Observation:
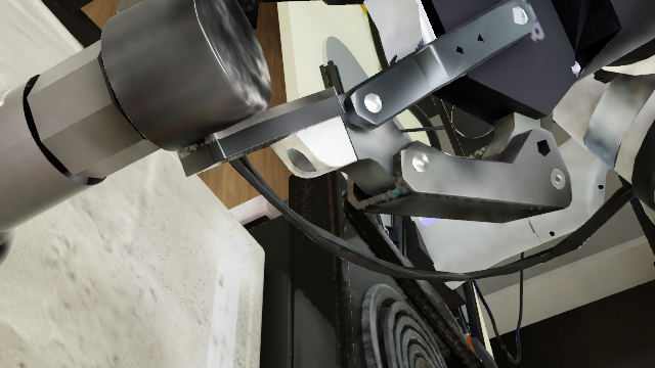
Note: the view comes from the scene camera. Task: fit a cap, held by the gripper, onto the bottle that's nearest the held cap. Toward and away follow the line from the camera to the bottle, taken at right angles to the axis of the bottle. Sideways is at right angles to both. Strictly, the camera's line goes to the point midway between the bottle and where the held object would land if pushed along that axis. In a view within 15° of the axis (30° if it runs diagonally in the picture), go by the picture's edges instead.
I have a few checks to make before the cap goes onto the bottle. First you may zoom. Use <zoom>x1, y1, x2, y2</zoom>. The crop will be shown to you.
<zoom>20, 0, 320, 300</zoom>
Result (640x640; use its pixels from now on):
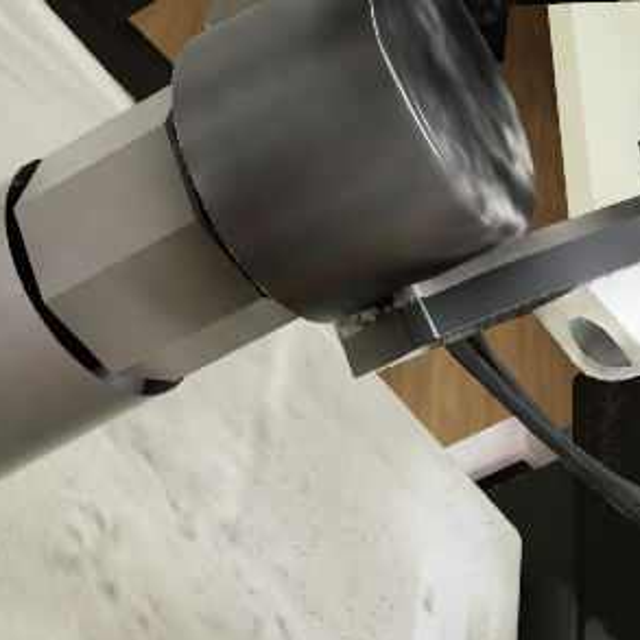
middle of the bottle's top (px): (254, 193)
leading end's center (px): (269, 181)
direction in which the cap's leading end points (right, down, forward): [-0.89, 0.36, 0.27]
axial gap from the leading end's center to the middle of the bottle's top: 4.0 mm
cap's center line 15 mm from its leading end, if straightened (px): (383, 119)
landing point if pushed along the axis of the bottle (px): (239, 197)

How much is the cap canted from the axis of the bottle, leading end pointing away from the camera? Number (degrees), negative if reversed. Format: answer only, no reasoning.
-1

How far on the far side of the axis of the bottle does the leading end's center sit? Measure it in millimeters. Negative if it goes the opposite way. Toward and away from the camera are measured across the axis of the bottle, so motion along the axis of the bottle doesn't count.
-3.6

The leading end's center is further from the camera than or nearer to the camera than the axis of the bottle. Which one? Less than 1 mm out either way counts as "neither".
nearer

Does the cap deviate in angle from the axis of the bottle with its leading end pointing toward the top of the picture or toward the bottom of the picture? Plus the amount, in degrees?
3 degrees up
